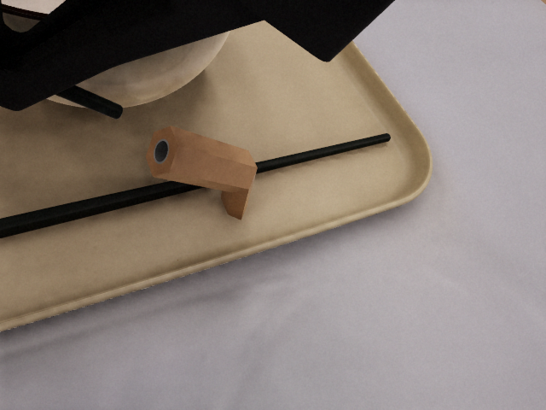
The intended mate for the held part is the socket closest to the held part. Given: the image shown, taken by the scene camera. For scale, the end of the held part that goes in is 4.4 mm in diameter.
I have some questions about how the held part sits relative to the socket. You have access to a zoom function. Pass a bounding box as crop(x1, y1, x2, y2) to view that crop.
crop(70, 70, 190, 190)
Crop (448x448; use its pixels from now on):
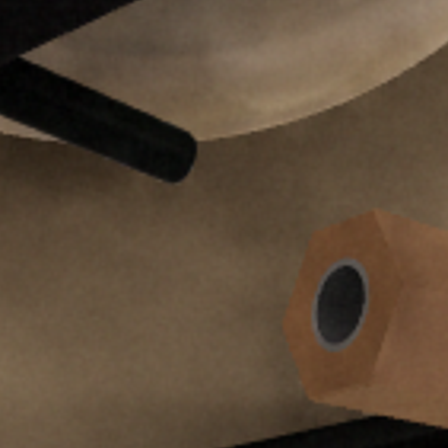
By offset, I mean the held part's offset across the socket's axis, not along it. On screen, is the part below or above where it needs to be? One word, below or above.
above
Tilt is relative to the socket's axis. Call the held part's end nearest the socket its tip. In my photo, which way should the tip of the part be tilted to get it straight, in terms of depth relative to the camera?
Away from the camera
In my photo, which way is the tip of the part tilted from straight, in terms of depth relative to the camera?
Toward the camera
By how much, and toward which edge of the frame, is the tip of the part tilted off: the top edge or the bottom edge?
6° toward the bottom edge
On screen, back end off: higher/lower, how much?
Higher, 6°
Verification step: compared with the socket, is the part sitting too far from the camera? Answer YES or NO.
YES
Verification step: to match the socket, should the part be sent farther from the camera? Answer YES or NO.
NO
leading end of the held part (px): [189, 162]
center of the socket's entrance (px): [340, 304]
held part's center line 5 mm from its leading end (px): [126, 135]
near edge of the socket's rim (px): [362, 312]
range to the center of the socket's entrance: 13.7 cm
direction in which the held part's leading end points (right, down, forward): [0.72, 0.26, 0.65]
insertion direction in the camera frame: [0.63, 0.12, 0.76]
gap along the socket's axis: 14.4 mm
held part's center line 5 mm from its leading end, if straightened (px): [129, 143]
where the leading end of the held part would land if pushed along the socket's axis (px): [343, 210]
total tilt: 12 deg
